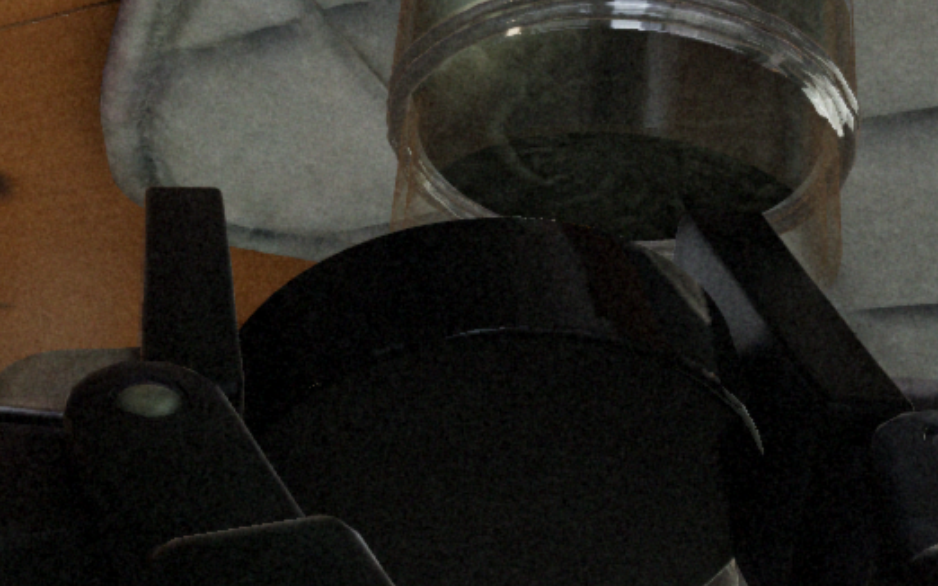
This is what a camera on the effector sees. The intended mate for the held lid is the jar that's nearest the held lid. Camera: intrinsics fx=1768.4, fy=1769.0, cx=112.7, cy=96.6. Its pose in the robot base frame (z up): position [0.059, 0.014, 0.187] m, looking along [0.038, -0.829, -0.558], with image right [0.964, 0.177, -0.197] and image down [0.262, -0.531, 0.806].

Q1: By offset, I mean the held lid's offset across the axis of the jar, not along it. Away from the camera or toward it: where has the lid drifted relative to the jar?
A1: Toward it
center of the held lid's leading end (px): (470, 398)
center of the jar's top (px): (607, 250)
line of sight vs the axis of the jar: 59°
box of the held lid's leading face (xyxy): [213, 214, 735, 550]
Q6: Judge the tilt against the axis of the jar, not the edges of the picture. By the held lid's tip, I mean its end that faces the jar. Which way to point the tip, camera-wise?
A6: Toward the camera.
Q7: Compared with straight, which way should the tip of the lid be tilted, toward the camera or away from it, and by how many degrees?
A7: Toward the camera, 13°
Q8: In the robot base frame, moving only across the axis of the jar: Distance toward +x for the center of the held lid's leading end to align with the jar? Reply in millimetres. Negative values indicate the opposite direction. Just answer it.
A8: 11.1
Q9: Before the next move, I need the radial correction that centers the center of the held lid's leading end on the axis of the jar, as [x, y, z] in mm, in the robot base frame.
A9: [11.1, 1.8, 0.0]
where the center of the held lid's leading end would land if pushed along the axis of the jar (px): (486, 228)
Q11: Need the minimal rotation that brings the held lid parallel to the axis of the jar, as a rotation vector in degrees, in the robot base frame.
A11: [16, -7, 0]
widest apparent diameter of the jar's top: 456 px
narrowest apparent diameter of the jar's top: 229 px
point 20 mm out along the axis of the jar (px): (598, 448)
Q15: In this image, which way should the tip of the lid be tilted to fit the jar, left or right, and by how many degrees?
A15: Right, 12 degrees
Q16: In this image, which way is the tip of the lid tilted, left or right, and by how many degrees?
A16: Left, 12 degrees
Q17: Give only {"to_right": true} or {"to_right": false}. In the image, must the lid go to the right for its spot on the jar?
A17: {"to_right": true}
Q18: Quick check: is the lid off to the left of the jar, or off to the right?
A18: It's off to the left.
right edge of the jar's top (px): (841, 270)
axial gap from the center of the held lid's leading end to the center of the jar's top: 17.5 mm
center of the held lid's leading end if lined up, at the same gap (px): (599, 423)
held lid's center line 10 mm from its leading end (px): (486, 492)
